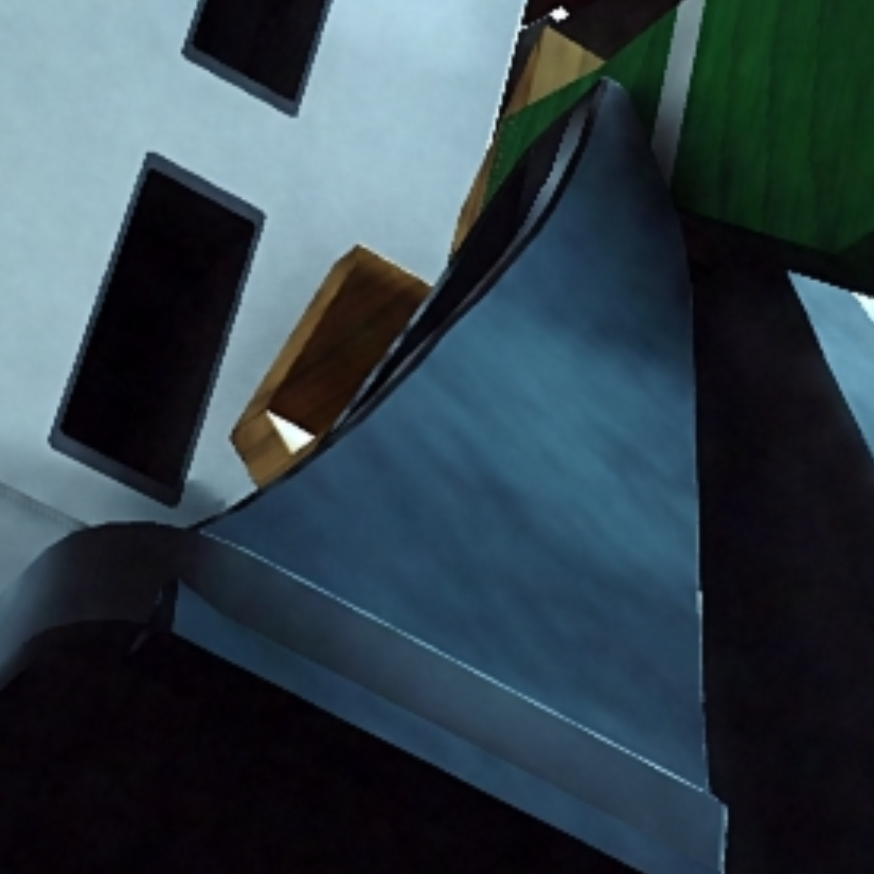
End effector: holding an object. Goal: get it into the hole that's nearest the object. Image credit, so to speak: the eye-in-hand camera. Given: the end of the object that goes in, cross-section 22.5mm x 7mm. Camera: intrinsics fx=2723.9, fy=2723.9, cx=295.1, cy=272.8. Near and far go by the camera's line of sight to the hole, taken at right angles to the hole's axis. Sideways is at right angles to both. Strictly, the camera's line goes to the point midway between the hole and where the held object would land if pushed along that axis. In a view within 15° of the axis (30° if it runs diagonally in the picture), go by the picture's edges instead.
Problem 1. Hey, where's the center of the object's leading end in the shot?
(266, 457)

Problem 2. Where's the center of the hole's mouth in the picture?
(161, 323)

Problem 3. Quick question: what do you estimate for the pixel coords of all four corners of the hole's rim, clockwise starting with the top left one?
(149, 166), (257, 224), (175, 490), (58, 431)

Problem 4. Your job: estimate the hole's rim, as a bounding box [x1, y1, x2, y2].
[58, 166, 257, 490]

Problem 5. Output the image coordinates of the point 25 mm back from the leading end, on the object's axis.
(450, 322)

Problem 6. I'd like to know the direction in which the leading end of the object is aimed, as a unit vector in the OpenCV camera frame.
[-0.51, 0.42, 0.75]

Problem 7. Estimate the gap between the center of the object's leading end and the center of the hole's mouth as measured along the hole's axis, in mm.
3

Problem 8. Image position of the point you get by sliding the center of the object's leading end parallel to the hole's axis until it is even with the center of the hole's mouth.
(248, 471)

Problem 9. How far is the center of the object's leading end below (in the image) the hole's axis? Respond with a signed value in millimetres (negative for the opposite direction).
13

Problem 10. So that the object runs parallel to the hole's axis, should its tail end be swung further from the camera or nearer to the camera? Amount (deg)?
1.4° nearer

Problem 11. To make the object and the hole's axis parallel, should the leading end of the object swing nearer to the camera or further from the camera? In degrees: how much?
1.4° further

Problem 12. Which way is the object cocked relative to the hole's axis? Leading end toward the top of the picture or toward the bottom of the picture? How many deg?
1.0° up

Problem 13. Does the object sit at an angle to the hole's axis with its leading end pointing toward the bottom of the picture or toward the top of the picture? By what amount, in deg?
1.0° up
